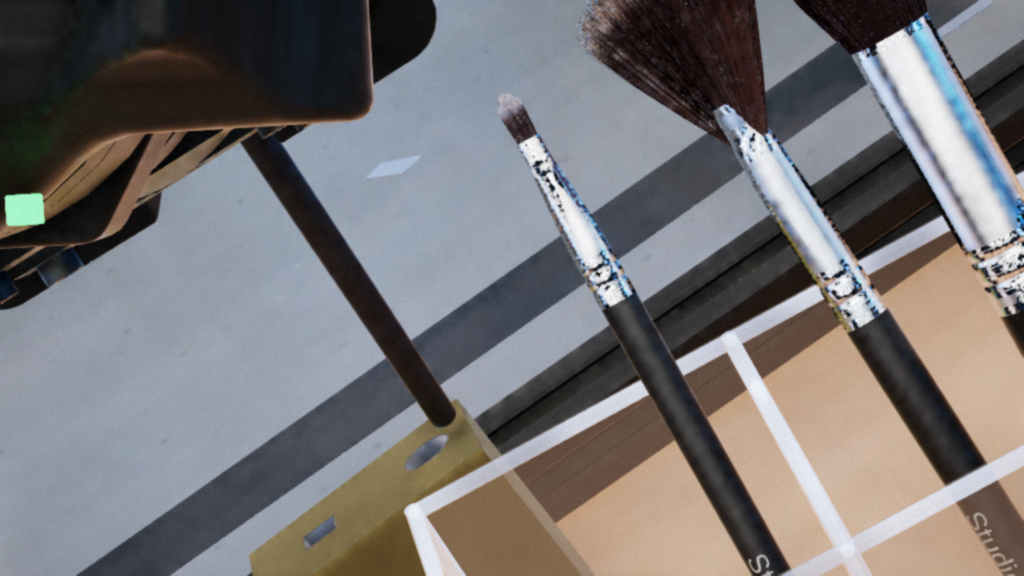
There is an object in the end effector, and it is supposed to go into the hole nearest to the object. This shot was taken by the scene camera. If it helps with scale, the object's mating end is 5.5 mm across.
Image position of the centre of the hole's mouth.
[426, 452]
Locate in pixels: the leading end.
[447, 422]
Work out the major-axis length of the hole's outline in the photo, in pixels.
51 px
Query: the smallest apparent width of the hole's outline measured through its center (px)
16 px
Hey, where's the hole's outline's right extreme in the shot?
[446, 436]
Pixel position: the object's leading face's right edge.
[459, 414]
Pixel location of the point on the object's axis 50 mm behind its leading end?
[293, 191]
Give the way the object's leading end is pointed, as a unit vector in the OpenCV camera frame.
[0.51, 0.80, 0.32]
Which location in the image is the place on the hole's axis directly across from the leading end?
[418, 441]
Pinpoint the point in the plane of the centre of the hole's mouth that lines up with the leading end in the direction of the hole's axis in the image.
[455, 432]
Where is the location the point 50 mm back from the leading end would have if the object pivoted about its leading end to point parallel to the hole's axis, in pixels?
[274, 202]
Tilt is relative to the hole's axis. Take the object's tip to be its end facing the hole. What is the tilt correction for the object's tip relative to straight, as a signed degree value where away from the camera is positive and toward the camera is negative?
-2.1°
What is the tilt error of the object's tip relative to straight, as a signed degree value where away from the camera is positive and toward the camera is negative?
+2.1°
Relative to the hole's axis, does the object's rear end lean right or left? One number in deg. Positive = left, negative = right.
-4.2
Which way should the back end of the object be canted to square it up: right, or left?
It should be canted left.
